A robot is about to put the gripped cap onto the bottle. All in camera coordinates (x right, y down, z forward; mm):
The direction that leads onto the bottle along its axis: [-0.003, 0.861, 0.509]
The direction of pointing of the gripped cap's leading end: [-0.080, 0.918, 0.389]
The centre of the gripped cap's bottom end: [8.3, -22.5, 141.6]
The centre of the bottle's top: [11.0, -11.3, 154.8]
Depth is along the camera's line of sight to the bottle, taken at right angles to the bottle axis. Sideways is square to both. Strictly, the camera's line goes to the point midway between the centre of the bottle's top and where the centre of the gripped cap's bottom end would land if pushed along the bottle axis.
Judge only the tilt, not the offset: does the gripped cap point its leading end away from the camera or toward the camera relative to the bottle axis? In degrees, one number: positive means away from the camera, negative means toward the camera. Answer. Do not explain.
-8

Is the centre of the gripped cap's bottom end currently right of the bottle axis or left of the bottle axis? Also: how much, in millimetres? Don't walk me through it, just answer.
left, 2.4 mm

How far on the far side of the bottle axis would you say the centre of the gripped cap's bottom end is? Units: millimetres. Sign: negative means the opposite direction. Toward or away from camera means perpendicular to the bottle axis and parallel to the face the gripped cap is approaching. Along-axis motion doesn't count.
-5.9

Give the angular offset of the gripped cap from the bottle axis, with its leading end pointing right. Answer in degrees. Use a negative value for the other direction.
-4
